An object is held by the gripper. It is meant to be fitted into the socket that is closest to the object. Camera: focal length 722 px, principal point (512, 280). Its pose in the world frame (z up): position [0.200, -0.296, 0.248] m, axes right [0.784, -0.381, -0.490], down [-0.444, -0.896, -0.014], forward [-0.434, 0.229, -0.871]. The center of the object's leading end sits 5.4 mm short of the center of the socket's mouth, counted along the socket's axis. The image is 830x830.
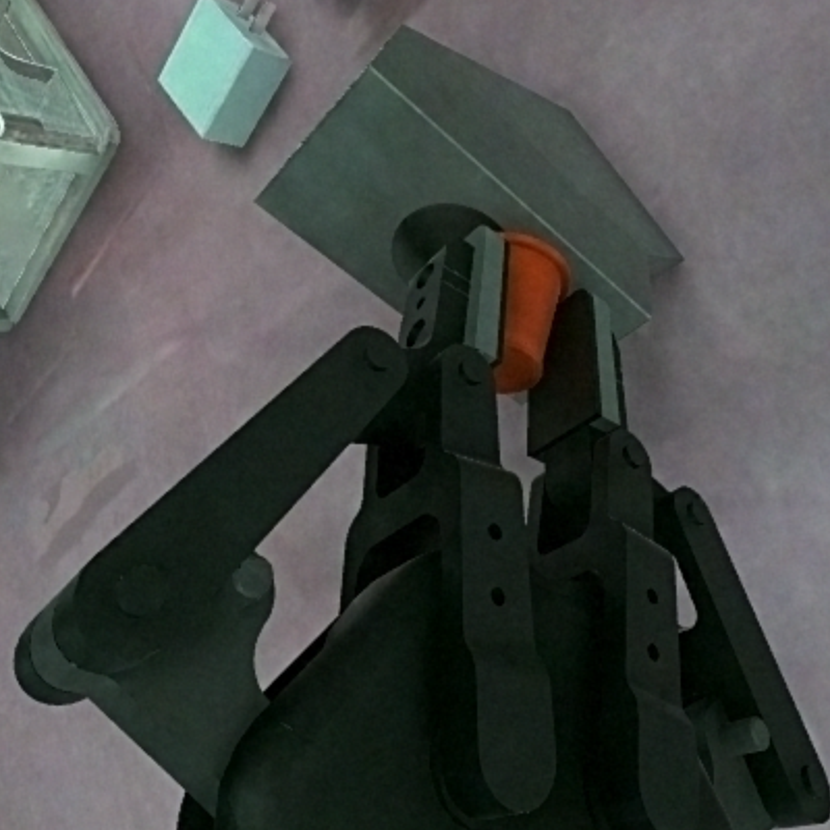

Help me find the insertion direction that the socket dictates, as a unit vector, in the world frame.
[0.00, 0.66, -0.75]

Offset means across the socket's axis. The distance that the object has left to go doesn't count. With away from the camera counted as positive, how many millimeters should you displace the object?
4 mm

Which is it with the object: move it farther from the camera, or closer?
Move it farther from the camera, 4 mm.

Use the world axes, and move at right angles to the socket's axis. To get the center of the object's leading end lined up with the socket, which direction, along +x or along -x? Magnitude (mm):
-x, 12 mm

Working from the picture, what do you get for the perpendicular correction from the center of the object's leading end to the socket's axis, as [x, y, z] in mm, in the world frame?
[-12.3, 6.8, 6.0]

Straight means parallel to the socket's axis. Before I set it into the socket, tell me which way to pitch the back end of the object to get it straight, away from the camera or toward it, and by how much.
Toward the camera by 13°

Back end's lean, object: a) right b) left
a

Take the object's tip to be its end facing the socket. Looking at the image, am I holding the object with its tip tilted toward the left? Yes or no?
Yes

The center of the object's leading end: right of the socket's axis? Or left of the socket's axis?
right

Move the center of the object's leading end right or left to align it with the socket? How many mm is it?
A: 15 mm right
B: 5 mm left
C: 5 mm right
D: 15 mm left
D

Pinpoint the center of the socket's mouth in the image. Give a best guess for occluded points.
(453, 258)

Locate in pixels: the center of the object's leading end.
(509, 273)

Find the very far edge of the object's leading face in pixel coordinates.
(497, 309)

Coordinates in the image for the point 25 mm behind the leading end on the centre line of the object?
(496, 355)

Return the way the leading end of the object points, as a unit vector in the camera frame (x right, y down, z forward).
[0.11, -0.76, 0.64]

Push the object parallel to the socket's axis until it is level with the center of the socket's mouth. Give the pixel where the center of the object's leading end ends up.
(511, 261)

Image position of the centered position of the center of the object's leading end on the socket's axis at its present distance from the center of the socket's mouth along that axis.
(449, 270)
